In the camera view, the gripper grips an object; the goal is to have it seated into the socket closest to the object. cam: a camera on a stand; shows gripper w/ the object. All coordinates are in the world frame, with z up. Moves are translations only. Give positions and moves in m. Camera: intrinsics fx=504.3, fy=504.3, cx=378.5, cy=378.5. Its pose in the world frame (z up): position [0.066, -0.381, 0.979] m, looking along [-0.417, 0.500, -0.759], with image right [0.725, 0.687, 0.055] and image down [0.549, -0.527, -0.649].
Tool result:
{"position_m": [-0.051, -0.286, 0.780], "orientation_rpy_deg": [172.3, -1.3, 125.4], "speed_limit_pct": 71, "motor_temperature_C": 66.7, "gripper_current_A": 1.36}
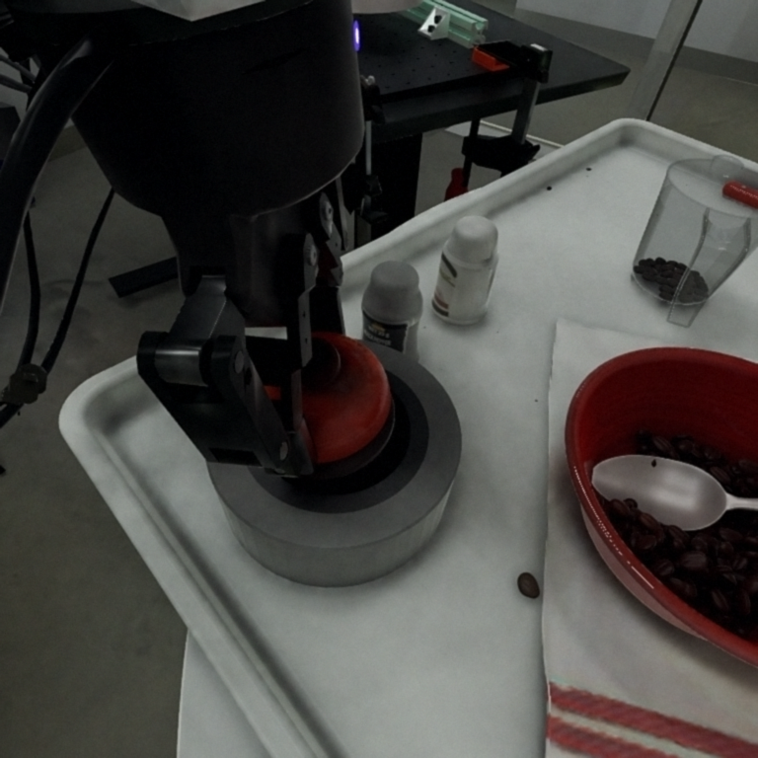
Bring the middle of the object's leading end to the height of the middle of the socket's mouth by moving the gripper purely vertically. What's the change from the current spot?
[0.000, 0.000, -0.004]
